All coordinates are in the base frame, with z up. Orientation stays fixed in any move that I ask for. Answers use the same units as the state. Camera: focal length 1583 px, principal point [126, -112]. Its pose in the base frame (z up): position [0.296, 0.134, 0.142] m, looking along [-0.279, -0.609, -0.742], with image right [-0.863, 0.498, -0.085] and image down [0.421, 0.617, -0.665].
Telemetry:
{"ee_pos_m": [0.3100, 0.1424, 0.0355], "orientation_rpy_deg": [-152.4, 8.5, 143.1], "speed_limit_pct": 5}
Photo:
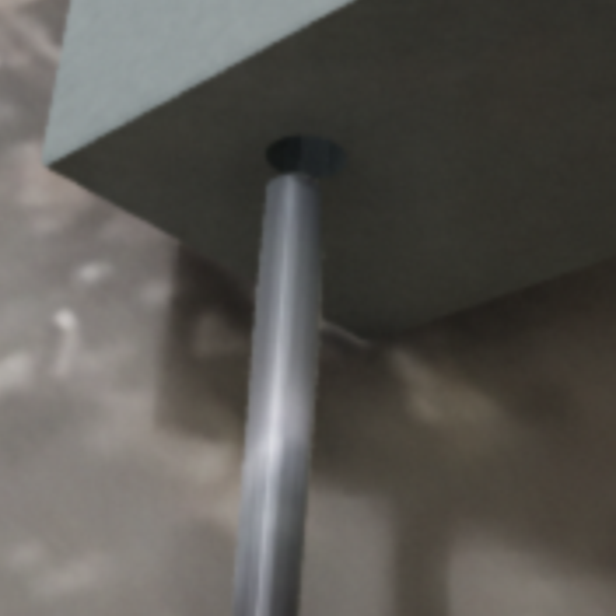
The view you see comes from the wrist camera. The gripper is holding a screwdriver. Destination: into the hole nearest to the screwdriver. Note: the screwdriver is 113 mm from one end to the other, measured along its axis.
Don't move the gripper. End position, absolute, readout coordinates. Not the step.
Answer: [0.3100, 0.1424, 0.0355]

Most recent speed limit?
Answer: 5%

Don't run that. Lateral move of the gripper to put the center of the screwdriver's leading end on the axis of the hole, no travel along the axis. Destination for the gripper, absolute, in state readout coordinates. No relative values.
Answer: [0.3095, 0.1428, 0.0349]
